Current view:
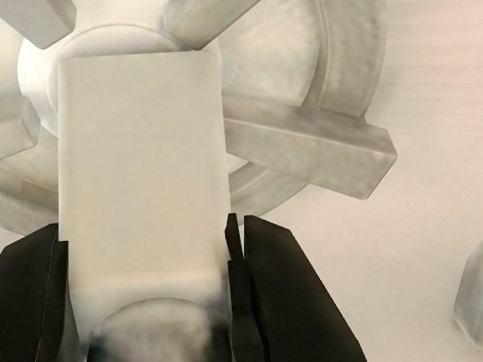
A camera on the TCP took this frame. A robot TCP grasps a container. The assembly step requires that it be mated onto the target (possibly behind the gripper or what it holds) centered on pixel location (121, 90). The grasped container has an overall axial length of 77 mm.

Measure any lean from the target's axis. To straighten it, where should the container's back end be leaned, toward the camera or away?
It should be leaned toward the camera.

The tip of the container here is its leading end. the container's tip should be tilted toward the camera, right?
no

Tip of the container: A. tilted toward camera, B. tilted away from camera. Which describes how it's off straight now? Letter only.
A

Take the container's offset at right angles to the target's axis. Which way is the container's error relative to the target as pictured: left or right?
Right
